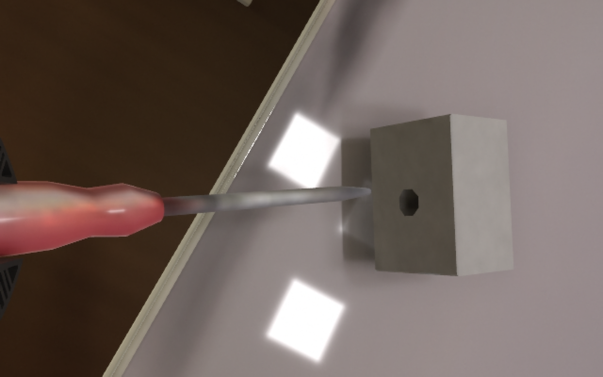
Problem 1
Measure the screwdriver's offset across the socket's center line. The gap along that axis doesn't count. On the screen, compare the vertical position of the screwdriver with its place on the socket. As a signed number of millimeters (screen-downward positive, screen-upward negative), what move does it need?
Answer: +5 mm

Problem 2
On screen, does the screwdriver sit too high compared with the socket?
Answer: Yes

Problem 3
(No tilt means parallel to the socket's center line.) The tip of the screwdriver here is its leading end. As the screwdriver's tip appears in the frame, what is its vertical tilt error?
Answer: Tip tilted up

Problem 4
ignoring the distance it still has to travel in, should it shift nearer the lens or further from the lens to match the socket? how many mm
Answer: further from the lens, 1 mm
